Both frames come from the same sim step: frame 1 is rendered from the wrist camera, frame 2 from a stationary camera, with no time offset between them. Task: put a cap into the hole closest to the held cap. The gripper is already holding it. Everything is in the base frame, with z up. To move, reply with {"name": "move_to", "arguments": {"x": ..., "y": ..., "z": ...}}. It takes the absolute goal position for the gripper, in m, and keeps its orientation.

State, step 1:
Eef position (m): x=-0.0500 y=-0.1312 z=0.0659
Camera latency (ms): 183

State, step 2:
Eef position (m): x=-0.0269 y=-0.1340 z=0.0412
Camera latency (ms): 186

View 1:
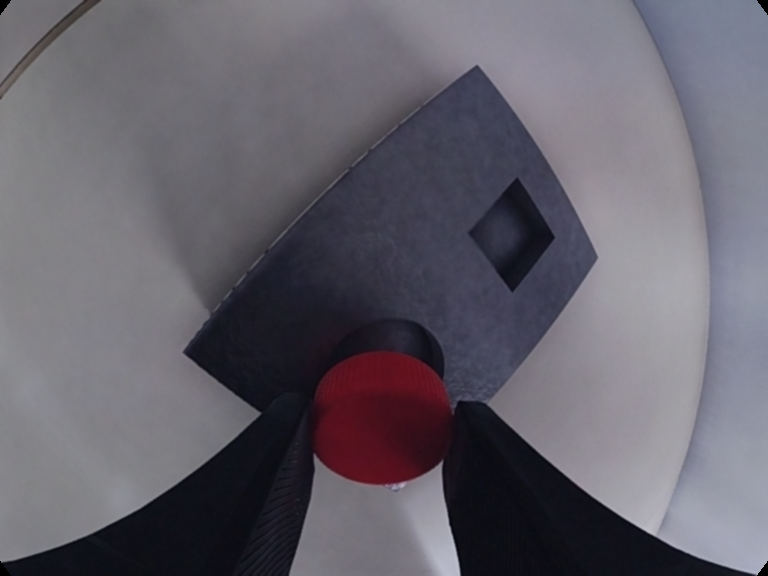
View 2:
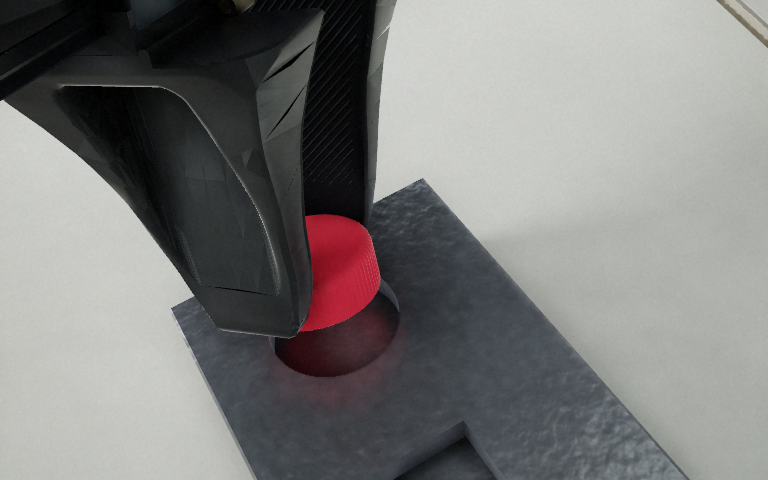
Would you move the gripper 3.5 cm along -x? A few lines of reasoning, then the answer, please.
Now at x=-0.0269 y=-0.1340 z=0.0412
Move by x=-0.0350 y=0.0000 z=0.0000
x: -0.0269 - 0.0350 = -0.0619
y: -0.1340 + 0.0000 = -0.1340
z: 0.0412 + 0.0000 = 0.0412
Answer: {"name": "move_to", "arguments": {"x": -0.0619, "y": -0.1340, "z": 0.0412}}
